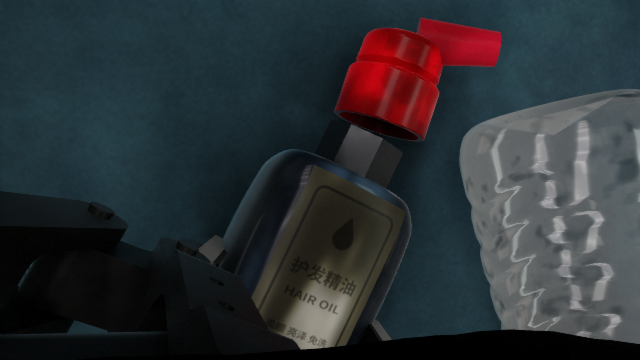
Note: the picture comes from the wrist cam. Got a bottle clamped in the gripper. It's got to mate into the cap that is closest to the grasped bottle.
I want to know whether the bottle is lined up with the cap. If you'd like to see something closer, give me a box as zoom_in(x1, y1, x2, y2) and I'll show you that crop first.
zoom_in(170, 20, 510, 360)
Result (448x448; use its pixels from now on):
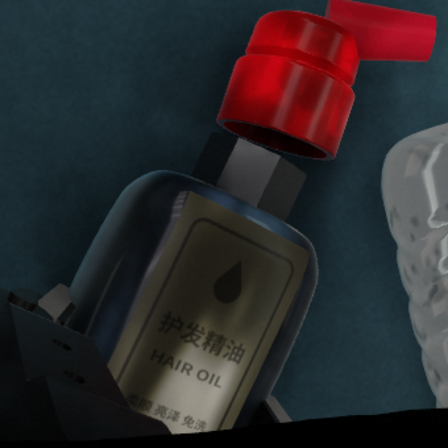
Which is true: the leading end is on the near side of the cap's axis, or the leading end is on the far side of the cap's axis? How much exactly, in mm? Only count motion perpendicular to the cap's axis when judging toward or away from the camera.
Near side, 8.7 mm
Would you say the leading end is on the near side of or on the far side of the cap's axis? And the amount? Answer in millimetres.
Near side, 8.7 mm
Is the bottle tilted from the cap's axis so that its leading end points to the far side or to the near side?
Far side
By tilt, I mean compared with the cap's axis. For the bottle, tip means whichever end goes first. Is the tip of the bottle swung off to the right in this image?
Yes.
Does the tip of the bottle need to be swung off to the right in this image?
No.
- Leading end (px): (259,157)
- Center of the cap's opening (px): (274,140)
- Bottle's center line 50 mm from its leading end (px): (167,346)
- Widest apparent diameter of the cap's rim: 109 px
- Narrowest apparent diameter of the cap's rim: 18 px
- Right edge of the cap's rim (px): (327,157)
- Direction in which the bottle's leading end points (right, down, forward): [0.44, -0.90, 0.05]
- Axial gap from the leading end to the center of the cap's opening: 6.4 mm
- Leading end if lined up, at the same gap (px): (266,163)
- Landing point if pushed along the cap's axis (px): (267,131)
